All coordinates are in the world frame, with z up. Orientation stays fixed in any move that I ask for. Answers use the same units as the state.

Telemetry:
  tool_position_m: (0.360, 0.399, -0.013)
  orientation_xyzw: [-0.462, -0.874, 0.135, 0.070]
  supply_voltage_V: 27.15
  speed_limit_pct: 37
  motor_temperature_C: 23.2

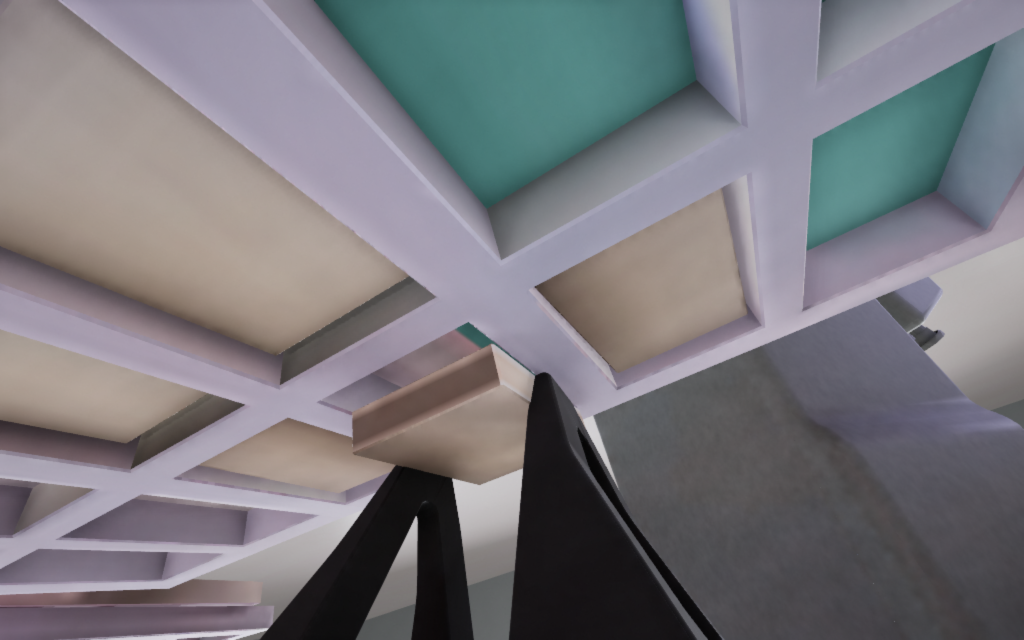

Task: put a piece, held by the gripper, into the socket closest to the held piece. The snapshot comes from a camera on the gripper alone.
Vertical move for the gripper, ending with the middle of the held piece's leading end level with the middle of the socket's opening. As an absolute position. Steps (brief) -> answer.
Now at (0.360, 0.399, -0.013)
Move by (0.000, 0.000, -0.002)
x: 0.360 + 0.000 = 0.360
y: 0.399 + 0.000 = 0.399
z: -0.013 - 0.002 = -0.015
Answer: (0.360, 0.399, -0.015)
